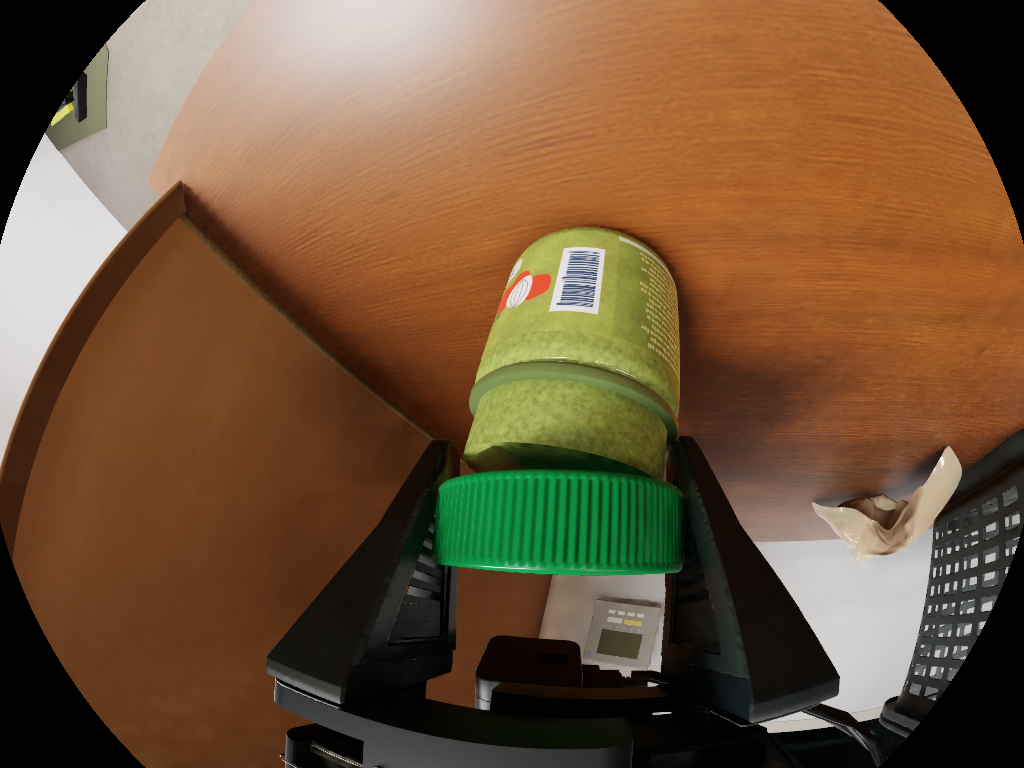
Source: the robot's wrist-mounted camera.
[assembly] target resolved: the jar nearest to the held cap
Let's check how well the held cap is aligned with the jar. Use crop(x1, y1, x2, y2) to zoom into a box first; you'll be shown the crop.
crop(430, 350, 780, 700)
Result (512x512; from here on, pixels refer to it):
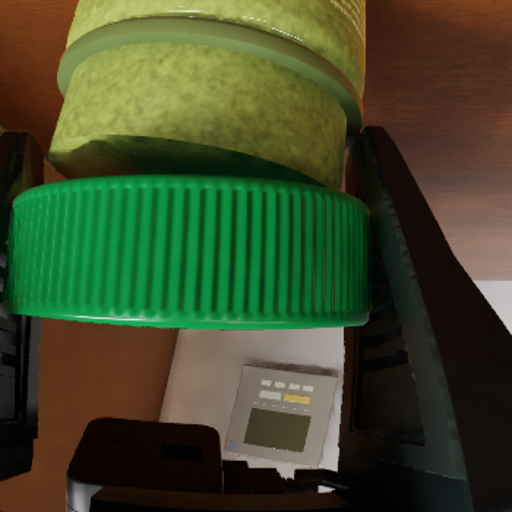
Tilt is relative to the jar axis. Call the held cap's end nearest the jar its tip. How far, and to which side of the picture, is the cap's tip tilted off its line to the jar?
9° to the left
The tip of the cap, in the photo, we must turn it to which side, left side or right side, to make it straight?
right
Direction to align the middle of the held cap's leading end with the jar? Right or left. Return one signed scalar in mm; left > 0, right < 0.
1.1
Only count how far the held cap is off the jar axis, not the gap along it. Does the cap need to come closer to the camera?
No.
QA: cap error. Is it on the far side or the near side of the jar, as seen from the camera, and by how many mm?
Near side, 4.3 mm
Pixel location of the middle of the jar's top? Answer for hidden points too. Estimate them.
(190, 194)
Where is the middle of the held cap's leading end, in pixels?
(190, 223)
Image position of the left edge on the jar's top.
(48, 164)
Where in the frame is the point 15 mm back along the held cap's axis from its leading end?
(186, 301)
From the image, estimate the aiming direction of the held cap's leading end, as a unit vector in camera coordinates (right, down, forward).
[0.08, -0.87, 0.49]
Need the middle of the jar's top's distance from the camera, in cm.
10.9 cm
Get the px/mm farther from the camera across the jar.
1.3
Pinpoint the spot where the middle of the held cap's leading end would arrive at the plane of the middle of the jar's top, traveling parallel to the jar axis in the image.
(197, 189)
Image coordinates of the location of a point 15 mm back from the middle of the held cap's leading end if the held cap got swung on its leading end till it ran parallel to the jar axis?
(174, 300)
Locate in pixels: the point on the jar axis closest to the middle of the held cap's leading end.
(183, 226)
